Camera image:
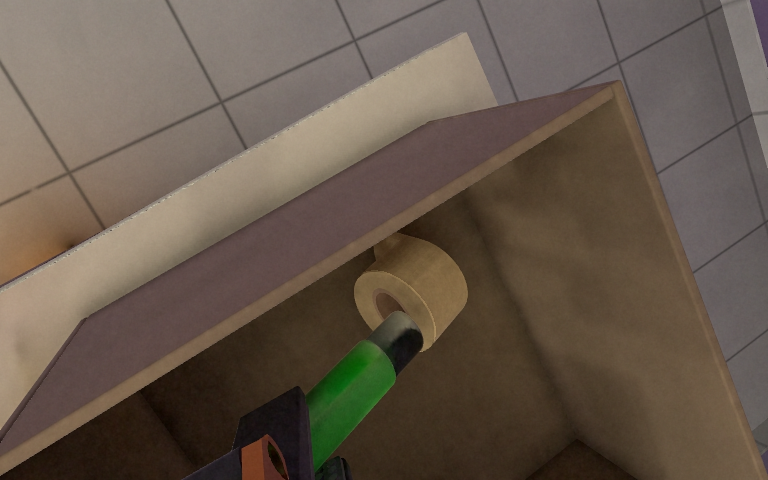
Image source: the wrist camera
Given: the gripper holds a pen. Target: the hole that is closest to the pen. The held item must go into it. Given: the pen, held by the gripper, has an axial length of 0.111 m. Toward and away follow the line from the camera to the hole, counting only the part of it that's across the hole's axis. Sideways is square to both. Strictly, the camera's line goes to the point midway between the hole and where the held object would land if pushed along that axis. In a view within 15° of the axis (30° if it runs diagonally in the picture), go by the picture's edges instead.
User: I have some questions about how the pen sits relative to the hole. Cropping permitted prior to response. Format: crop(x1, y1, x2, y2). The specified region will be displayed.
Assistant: crop(270, 170, 580, 480)
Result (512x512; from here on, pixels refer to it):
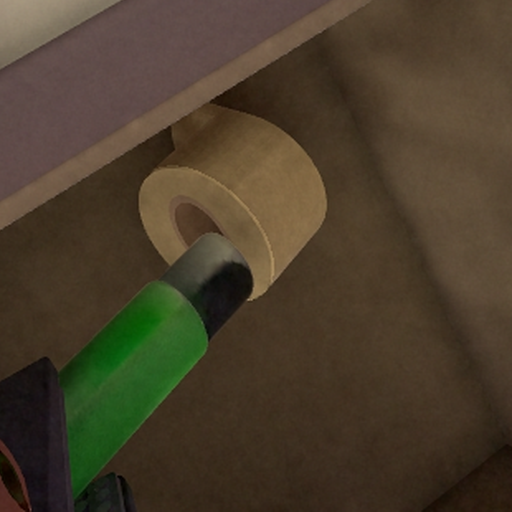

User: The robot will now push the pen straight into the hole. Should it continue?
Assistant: Not yet. Move the pen 9.3 mm to the left and 20.3 mm further from the camera. Then slide it straight in.

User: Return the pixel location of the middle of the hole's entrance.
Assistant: (202, 236)

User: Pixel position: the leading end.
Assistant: (230, 261)

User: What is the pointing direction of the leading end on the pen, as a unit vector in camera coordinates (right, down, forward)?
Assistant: [0.60, -0.50, 0.62]

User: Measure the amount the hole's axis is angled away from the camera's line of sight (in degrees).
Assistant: 55°

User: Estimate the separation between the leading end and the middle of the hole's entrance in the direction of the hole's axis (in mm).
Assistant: 13.9 mm

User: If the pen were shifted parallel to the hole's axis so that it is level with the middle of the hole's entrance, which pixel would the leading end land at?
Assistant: (261, 227)
